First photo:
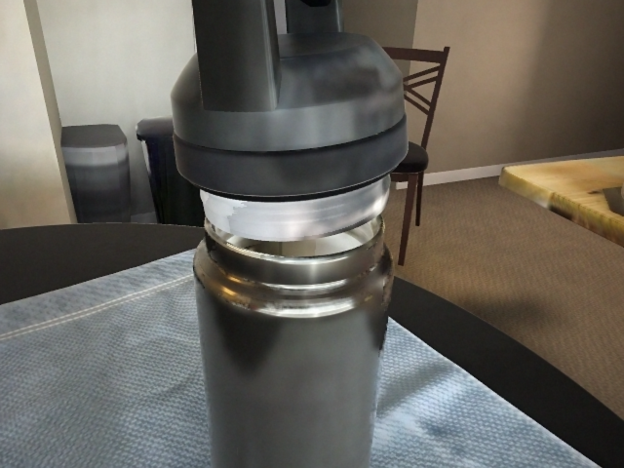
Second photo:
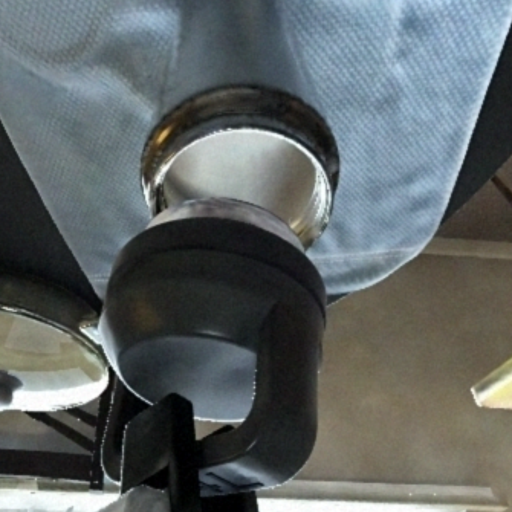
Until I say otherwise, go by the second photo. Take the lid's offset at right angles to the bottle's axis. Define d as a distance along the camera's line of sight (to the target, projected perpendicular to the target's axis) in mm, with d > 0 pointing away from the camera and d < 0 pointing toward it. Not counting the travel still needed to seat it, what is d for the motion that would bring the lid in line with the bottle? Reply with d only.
-14

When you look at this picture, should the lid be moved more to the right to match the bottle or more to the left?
right

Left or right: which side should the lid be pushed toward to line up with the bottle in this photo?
right

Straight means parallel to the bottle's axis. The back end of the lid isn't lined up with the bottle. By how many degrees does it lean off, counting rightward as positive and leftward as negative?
-6°
